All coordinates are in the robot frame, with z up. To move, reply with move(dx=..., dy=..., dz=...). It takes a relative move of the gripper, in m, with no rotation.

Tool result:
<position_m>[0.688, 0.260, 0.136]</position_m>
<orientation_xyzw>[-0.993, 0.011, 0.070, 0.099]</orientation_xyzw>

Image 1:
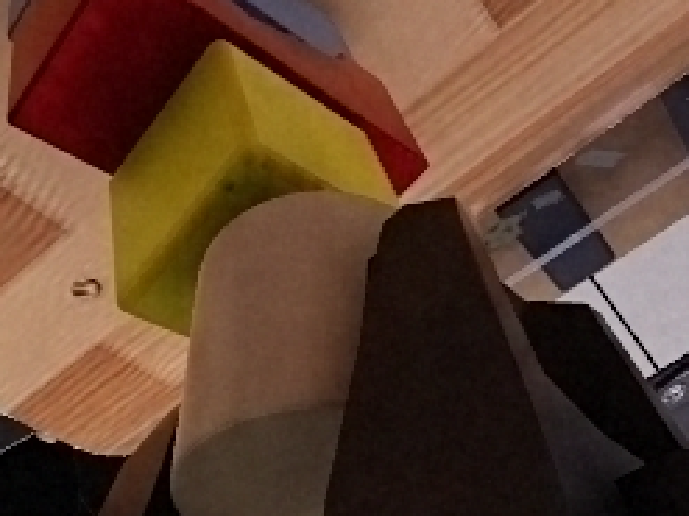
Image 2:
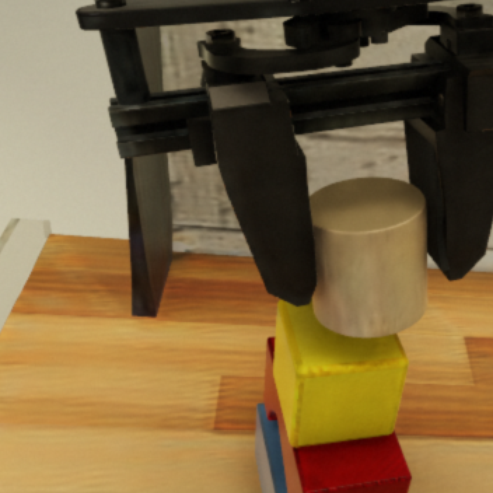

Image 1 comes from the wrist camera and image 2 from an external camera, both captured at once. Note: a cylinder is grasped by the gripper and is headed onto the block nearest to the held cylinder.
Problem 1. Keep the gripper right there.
move(dx=0.000, dy=0.000, dz=0.000)
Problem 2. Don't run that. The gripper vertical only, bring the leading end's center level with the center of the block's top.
move(dx=0.000, dy=0.000, dz=-0.007)
